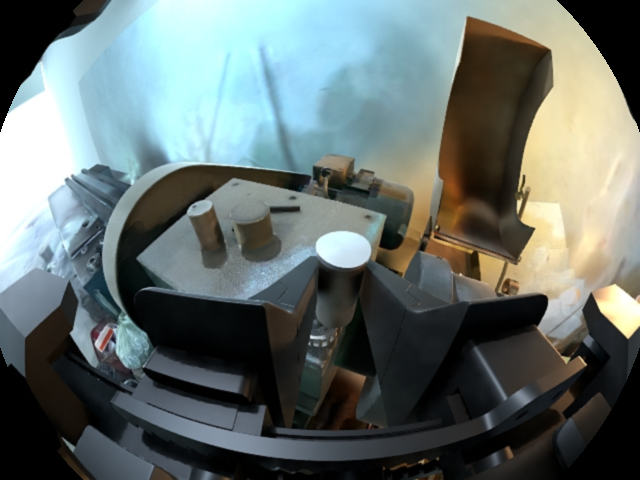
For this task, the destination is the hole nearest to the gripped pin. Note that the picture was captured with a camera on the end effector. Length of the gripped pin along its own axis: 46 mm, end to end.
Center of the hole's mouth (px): (317,320)
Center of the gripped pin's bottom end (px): (334,312)
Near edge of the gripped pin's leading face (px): (334,328)
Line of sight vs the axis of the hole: 27°
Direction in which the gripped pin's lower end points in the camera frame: [-0.03, 0.78, 0.63]
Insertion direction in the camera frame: [-0.01, 0.73, 0.68]
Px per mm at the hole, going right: 1.7
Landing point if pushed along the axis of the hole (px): (333,322)
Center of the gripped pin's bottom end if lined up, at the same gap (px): (317,309)
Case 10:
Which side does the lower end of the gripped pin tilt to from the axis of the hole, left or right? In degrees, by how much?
1° left
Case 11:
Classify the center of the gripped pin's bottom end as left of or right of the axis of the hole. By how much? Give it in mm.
9.3 mm right
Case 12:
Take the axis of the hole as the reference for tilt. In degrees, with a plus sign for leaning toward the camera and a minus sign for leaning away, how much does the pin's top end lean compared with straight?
-4°
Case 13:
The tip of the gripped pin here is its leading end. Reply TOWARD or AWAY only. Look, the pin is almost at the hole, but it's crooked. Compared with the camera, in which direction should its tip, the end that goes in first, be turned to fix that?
AWAY
